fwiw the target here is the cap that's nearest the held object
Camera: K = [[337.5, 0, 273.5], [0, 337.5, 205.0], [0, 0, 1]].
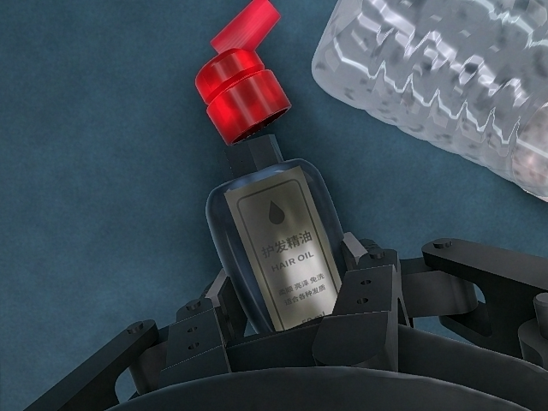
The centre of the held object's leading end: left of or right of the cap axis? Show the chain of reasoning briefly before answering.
Leading end at [245, 144], cap at [259, 126]
Gap along the axis ≈ 3.2 mm
Pushed straight in, it lands at [241, 137]
Its miss has a component of 21.7 px left
Scale that way ≈ 2.39 px/mm
Offset = 21.7 / 2.39 = 9.1 mm
So: left

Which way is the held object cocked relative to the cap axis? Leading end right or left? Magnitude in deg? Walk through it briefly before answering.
Leading end at [245, 144]
50 mm back along its center line: [285, 253]
If it were straight, that would be at [305, 243]
The difference has a component of 22.6 px left
At about 2.29 px/mm, that's 22.6 / 2.29 = 9.9 mm
Its tail end leans asin(9.9 / 50) = 11° that way, so its leading end points right
So: 11° right

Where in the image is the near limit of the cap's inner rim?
[258, 122]

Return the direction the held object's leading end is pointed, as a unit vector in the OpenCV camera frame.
[-0.34, -0.93, -0.11]
